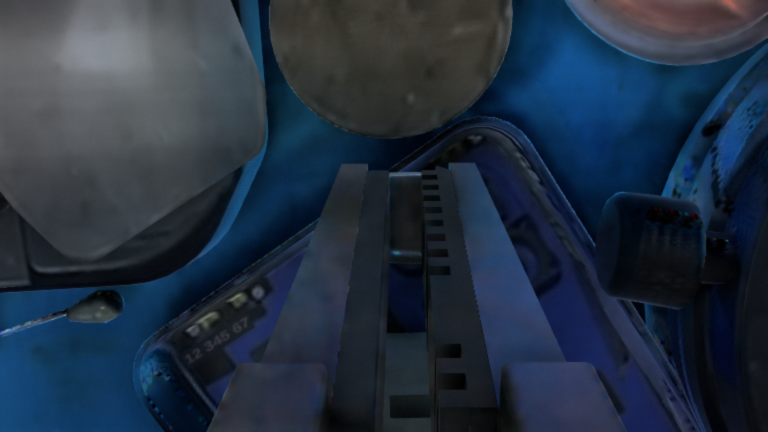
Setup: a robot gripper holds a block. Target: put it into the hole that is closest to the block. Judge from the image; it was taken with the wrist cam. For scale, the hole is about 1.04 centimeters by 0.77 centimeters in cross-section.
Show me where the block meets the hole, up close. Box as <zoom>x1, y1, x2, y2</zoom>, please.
<zoom>280, 72, 640, 432</zoom>
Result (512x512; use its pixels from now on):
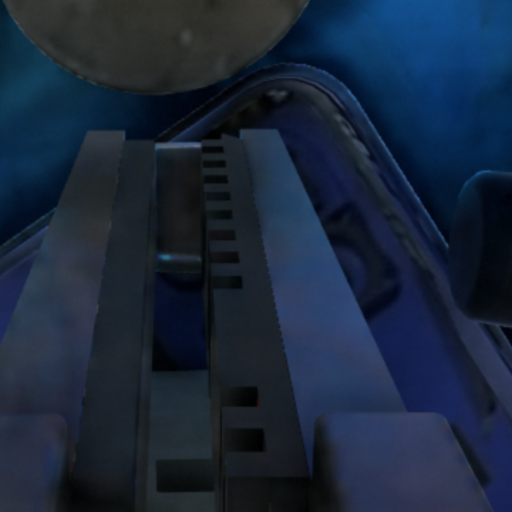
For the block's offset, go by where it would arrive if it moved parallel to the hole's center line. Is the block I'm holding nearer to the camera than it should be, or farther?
It's farther than it should be.
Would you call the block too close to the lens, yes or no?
No
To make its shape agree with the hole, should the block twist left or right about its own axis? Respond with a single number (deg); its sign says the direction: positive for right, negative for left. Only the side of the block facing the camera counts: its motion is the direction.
-8
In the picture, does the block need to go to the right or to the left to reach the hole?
It needs to go to the right.
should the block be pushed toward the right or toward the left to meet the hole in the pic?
toward the right
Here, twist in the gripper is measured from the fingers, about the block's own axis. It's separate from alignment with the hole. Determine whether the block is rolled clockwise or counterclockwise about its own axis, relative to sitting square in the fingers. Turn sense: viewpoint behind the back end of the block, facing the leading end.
counterclockwise
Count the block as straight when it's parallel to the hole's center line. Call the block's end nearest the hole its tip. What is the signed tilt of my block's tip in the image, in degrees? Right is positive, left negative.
-2°
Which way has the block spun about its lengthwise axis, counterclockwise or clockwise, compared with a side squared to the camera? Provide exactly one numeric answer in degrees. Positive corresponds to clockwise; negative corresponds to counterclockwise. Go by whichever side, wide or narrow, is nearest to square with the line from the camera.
-9
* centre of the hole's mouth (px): (208, 474)
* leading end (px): (183, 270)
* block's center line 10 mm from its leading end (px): (183, 170)
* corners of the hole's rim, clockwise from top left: (155, 460), (257, 457), (265, 490), (155, 492)
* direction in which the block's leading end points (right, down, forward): [0.00, 0.99, 0.17]
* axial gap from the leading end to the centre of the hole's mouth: 19.8 mm
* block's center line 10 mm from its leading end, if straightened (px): (180, 170)
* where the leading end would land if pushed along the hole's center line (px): (188, 459)
